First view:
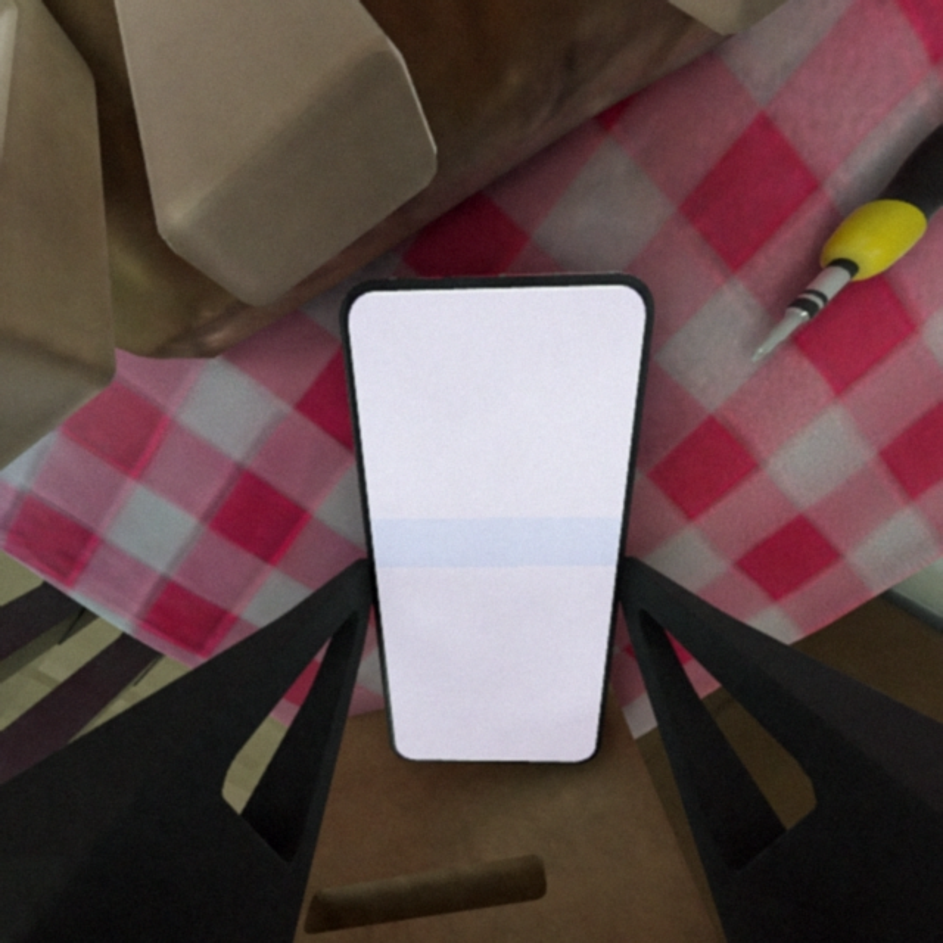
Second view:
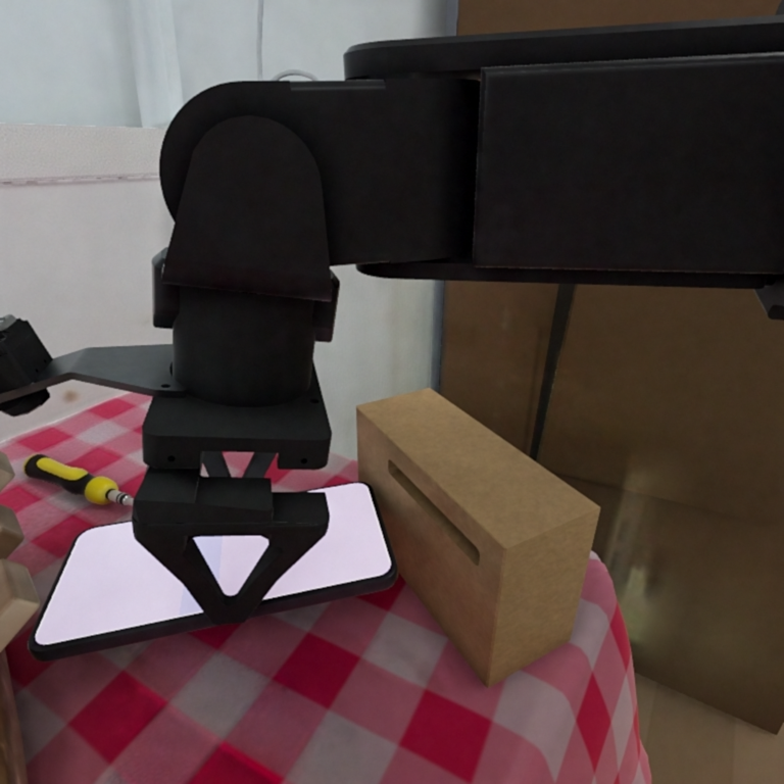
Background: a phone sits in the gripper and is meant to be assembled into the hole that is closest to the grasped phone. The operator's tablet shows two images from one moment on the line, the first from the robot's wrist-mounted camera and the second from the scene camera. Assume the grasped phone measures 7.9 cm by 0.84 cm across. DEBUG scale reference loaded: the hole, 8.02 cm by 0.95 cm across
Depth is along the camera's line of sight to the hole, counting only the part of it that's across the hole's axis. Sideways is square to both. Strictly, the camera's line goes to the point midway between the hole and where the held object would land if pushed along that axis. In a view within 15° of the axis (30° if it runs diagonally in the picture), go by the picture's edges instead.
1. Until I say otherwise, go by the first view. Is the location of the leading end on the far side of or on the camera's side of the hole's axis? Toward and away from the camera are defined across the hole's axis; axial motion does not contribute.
far side
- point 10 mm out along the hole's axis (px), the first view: [411, 877]
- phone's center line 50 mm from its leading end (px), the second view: [291, 544]
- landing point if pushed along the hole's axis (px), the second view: [398, 521]
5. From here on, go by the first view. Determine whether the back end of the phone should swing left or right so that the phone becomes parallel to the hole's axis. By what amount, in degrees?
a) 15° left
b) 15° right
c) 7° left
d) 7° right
a
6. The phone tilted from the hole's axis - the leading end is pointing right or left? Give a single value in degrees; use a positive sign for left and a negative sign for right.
15
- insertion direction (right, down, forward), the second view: [0.87, -0.21, 0.44]
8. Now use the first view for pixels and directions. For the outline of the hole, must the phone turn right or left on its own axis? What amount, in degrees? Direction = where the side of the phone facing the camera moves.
right, 1°
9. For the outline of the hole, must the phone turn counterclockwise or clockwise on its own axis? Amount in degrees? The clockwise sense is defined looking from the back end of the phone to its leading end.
counterclockwise, 1°
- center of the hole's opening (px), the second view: [427, 506]
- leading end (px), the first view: [494, 754]
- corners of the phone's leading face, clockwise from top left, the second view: [372, 482], [399, 568], [400, 580], [372, 492]
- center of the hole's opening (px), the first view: [422, 894]
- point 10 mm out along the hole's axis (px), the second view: [410, 512]
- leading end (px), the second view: [384, 526]
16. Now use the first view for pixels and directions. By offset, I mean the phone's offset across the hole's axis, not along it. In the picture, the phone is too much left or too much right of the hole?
Too much right
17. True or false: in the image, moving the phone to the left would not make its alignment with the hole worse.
True
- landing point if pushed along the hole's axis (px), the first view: [500, 768]
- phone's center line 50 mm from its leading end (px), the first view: [494, 649]
